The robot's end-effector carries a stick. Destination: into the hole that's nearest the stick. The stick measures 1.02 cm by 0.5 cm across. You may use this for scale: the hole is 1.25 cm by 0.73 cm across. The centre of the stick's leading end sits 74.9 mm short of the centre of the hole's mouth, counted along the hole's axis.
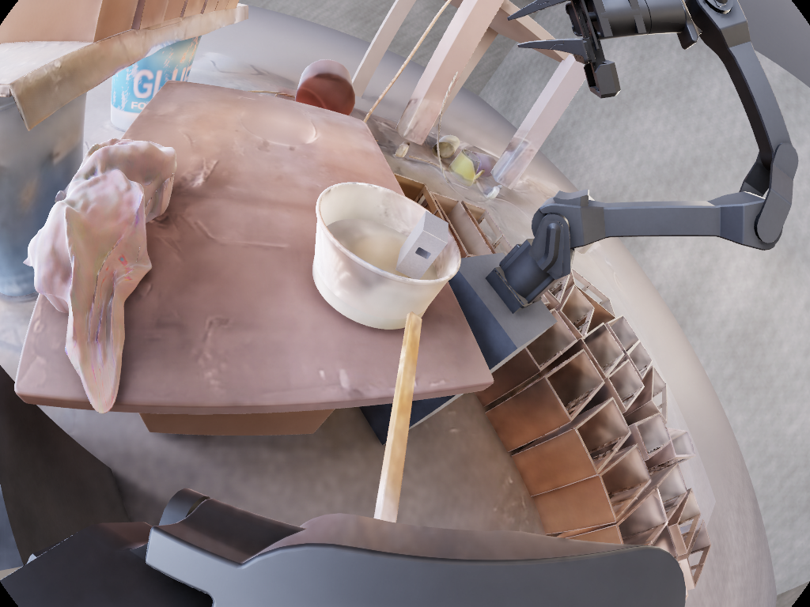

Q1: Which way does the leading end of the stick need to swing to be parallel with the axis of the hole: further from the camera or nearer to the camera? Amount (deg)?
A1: nearer, 1°

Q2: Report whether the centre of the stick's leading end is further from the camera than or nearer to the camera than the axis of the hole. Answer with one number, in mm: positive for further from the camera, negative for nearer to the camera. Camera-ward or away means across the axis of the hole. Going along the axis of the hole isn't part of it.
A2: 0.0

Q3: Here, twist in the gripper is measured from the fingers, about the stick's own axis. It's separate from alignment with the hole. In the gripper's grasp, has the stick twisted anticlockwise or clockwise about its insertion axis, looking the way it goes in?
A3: Clockwise

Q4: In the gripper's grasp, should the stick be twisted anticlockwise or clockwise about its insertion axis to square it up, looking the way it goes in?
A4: Anticlockwise

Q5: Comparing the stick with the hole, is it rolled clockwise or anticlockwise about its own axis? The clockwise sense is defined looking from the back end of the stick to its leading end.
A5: clockwise

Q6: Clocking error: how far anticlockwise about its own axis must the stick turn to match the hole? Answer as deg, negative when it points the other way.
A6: 14

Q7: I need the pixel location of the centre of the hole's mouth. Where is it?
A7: (423, 253)

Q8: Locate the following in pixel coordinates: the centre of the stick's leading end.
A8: (414, 316)

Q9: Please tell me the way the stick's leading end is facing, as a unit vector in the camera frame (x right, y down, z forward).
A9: [0.12, -0.67, 0.73]

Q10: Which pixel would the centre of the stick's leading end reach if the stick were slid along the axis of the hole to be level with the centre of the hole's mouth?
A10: (423, 253)
